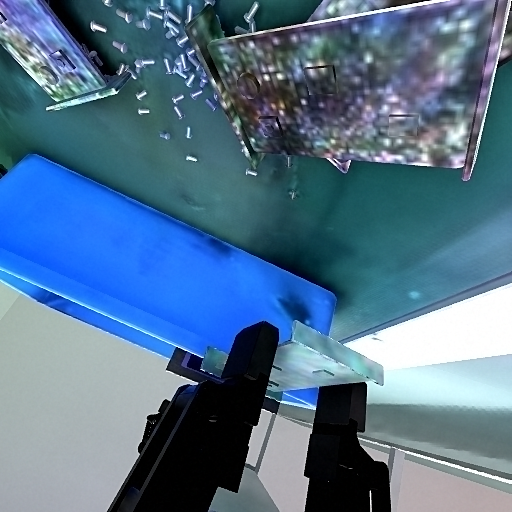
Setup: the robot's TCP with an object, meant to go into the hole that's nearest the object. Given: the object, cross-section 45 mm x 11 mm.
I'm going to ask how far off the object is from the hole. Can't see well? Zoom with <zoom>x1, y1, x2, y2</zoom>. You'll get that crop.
<zoom>120, 200, 390, 470</zoom>
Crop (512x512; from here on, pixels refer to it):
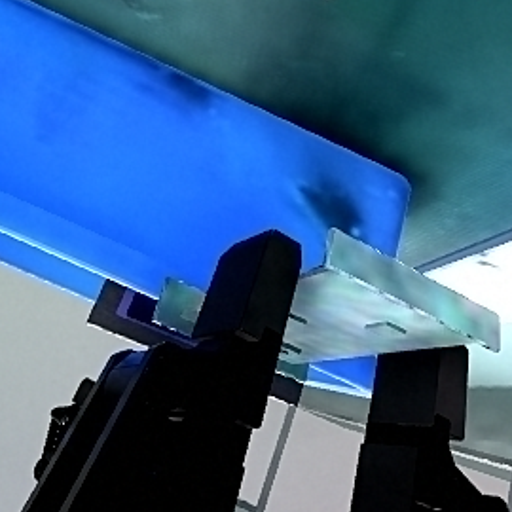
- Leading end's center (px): (236, 331)
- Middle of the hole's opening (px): (202, 322)
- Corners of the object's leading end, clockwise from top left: (165, 276), (310, 340), (303, 383), (150, 321)
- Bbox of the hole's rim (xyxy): [125, 275, 275, 370]
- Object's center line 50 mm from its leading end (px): (369, 303)
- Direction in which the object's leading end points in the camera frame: [-0.53, 0.39, 0.75]
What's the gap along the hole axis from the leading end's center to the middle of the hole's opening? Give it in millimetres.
Can't tell exactly from nearly end-on: about 41 to 62 mm. A side view would settle it.
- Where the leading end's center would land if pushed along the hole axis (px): (206, 333)
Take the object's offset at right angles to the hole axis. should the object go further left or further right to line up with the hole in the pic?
further left
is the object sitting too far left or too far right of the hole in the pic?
too far right
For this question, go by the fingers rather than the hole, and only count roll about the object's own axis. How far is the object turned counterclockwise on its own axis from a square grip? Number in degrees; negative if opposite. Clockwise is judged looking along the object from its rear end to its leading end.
2.9
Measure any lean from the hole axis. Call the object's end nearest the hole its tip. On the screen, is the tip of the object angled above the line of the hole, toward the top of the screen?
No
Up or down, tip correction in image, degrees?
Up 5.0°
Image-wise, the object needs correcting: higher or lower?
Higher
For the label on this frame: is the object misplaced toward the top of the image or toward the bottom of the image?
Bottom
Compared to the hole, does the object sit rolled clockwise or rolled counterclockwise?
Counterclockwise
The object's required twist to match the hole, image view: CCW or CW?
CW
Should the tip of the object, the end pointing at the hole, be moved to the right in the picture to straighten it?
Yes
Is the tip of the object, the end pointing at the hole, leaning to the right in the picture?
No
